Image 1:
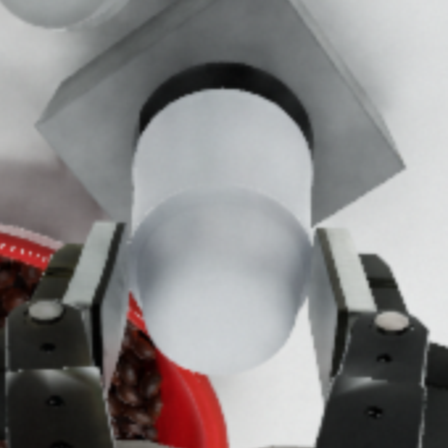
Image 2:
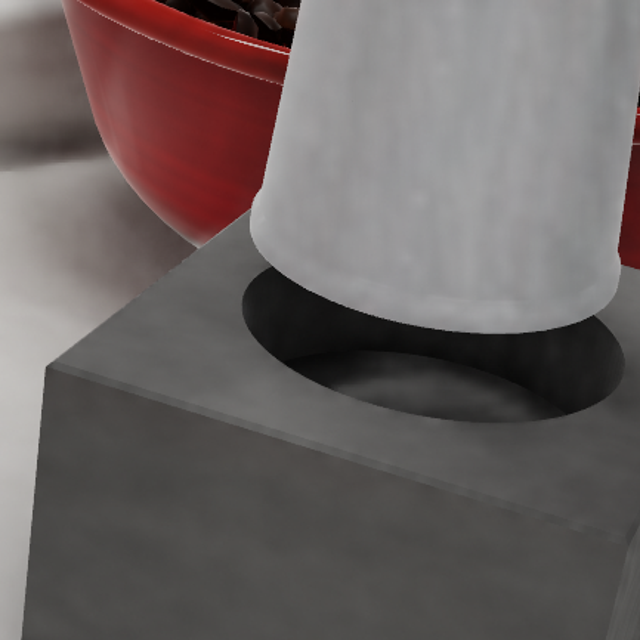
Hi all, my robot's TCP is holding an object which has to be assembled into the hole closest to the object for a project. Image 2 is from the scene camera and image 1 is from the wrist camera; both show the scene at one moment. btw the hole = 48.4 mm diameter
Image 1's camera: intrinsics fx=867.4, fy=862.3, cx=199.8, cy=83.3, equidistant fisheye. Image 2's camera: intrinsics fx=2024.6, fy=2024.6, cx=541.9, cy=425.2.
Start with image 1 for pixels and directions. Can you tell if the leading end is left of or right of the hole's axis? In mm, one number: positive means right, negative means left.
0.0
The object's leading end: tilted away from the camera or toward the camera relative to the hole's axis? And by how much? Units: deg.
0 degrees
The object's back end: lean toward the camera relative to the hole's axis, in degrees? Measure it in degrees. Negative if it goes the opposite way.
0
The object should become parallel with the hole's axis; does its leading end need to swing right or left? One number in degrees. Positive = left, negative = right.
0
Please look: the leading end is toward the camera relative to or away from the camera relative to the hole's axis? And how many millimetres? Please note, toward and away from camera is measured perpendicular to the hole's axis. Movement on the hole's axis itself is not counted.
2.9 mm away
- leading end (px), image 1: (222, 172)
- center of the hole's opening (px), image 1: (223, 148)
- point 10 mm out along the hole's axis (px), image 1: (222, 163)
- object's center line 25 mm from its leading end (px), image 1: (221, 215)
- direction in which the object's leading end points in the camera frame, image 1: [0.03, -0.31, 0.95]
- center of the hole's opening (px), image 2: (435, 328)
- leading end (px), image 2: (435, 252)
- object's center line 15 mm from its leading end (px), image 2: (454, 138)
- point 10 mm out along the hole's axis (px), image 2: (449, 256)
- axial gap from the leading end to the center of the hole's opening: 9.2 mm
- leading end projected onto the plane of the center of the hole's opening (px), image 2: (423, 318)
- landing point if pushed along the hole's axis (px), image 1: (222, 158)
